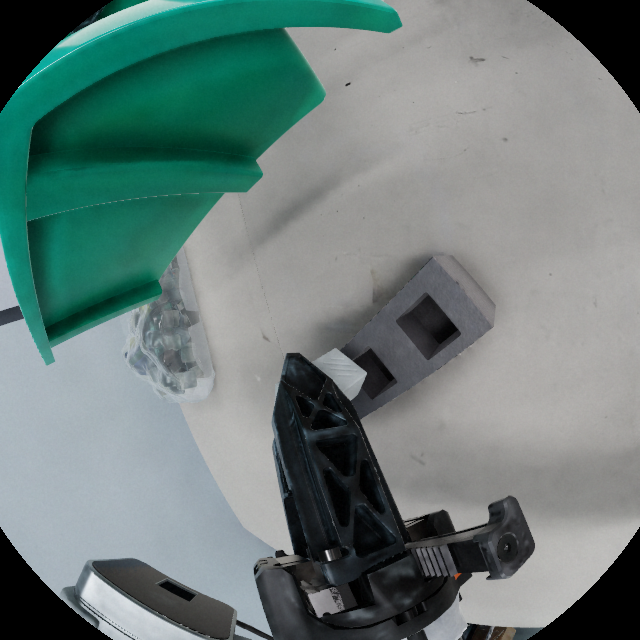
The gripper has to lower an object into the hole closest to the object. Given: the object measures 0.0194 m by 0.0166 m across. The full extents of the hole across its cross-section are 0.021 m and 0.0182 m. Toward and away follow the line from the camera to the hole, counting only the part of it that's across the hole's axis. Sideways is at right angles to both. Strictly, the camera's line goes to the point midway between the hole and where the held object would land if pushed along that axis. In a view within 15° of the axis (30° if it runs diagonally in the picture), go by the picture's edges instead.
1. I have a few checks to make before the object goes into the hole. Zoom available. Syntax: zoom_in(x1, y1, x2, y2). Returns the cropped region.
zoom_in(250, 270, 410, 430)
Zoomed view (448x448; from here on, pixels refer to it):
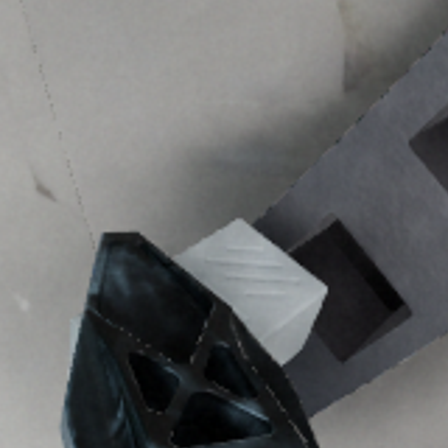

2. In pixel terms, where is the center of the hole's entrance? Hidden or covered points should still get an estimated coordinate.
[337, 291]

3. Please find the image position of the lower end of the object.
[272, 284]

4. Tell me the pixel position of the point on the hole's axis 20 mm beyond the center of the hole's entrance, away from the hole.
[270, 345]

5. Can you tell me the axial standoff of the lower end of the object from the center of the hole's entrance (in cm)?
0.4 cm

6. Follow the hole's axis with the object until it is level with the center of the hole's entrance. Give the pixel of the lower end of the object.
[285, 275]

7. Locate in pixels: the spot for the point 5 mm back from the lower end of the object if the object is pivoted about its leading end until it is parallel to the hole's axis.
[255, 295]

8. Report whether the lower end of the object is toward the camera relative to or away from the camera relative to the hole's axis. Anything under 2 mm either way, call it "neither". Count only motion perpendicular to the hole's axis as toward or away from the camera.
away

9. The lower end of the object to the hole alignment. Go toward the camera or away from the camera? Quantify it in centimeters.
toward, 0.7 cm

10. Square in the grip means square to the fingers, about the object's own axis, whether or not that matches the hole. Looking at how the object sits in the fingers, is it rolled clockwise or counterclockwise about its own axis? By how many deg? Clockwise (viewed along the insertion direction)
counterclockwise, 6°

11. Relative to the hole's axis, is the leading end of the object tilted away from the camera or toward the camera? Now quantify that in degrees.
toward, 11°

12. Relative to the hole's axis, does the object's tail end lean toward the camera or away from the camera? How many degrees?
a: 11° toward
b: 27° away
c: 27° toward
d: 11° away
d

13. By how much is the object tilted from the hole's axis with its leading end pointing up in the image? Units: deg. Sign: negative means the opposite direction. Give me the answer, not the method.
0

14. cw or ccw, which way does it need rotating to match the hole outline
cw

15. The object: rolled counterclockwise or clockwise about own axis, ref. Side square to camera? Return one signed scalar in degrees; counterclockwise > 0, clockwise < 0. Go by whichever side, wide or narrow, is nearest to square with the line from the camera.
+23
